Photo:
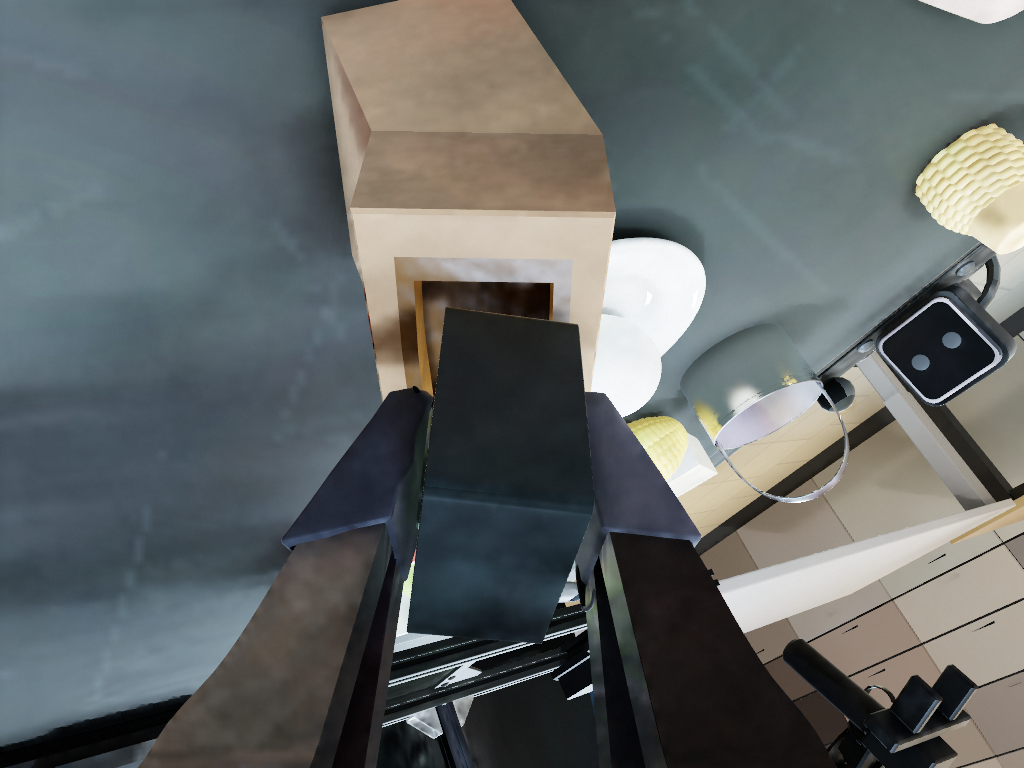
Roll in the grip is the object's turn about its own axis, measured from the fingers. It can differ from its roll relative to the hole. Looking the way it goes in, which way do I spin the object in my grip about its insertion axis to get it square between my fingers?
Counterclockwise
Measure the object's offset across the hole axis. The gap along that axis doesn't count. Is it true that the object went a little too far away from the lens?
Yes
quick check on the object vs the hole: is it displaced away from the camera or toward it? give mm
away from the camera, 1.6 mm
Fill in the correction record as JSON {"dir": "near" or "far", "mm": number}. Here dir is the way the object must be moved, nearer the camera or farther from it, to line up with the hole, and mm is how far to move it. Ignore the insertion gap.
{"dir": "near", "mm": 1.6}
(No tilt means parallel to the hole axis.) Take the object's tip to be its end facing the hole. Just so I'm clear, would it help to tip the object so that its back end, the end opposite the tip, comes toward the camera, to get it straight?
No
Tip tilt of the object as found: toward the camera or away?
As found, the tip is tilted 2.9° away from the camera.
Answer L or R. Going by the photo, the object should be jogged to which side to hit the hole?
L
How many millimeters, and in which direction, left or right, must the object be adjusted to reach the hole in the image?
2.1 mm, left
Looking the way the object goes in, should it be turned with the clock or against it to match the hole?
Against it
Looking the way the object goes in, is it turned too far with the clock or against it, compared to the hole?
With it
